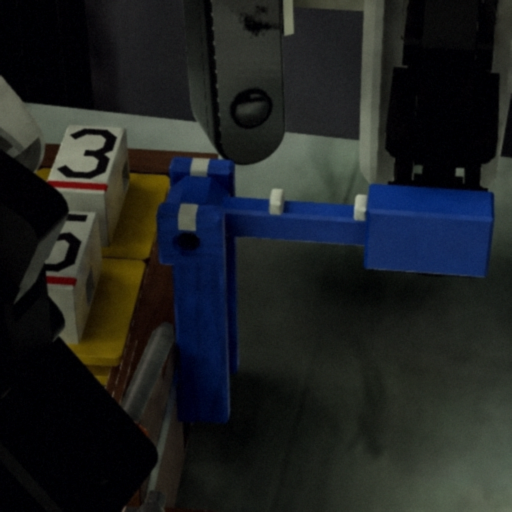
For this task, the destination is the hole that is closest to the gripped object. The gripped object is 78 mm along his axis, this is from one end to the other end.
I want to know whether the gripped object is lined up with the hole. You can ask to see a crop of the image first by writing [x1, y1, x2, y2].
[30, 200, 270, 440]
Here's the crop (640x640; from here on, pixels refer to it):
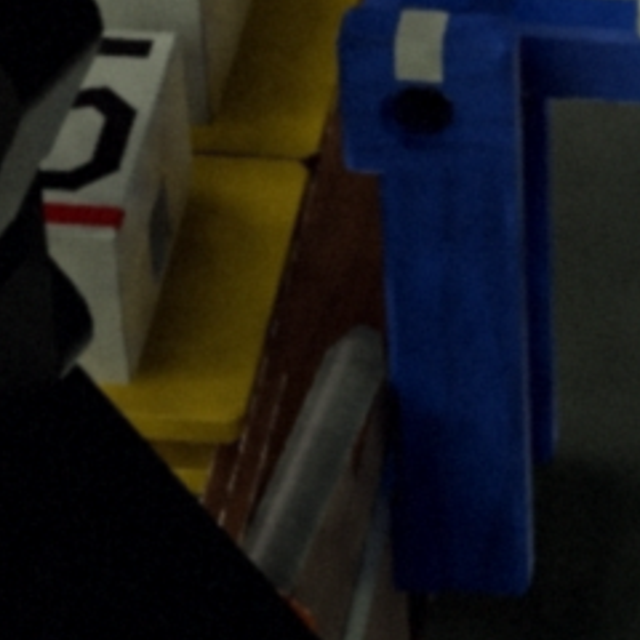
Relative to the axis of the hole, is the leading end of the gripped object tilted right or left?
right
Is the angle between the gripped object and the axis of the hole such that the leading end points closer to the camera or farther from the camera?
closer
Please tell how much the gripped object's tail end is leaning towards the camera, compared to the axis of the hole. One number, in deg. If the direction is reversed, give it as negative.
-11.5
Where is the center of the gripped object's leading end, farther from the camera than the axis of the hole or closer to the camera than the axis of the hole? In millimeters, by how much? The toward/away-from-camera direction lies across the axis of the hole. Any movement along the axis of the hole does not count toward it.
3 mm closer
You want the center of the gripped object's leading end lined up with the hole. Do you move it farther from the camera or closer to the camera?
farther
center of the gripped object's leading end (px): (368, 333)
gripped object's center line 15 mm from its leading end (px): (318, 449)
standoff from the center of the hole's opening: 39 mm
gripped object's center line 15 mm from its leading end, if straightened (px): (342, 435)
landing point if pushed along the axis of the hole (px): (428, 94)
